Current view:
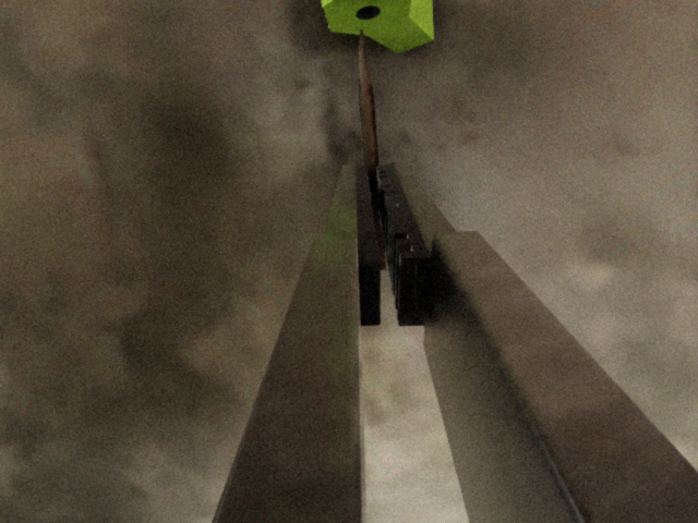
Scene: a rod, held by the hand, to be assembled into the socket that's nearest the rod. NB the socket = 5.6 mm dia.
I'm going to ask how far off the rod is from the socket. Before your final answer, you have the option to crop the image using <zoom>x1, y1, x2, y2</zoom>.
<zoom>260, 0, 480, 220</zoom>
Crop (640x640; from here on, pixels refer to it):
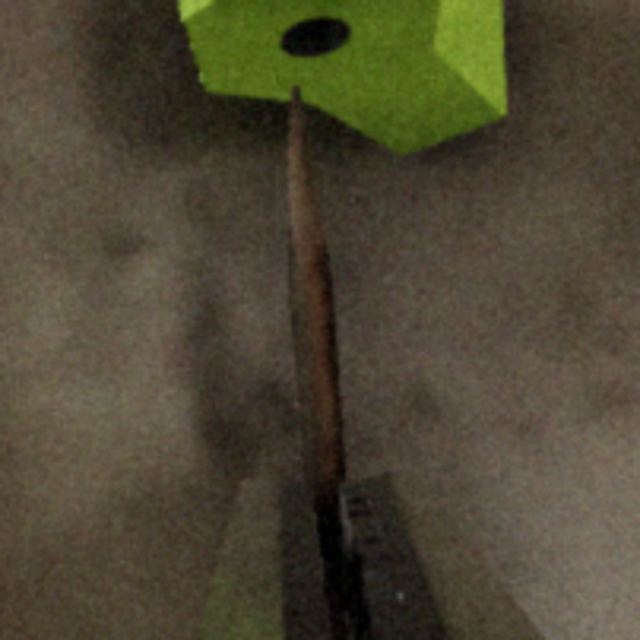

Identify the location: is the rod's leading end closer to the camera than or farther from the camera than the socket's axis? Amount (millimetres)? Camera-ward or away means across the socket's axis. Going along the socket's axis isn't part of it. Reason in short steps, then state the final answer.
Leading end at [295, 88], socket at [315, 38]
Gap along the axis ≈ 4.7 mm
Pushed straight in, it lands at [290, 30]
Its miss has a component of 12.0 px closer to the camera
Scale that way ≈ 6.06 px/mm
Offset = 12.0 / 6.06 = 2.0 mm
Final answer: Closer, 2.0 mm

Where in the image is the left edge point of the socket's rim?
[284, 43]

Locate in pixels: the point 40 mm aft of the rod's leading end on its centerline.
[328, 537]

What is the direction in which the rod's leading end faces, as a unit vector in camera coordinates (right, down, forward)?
[-0.09, -0.98, -0.20]

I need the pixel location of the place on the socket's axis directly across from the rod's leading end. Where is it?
[319, 94]
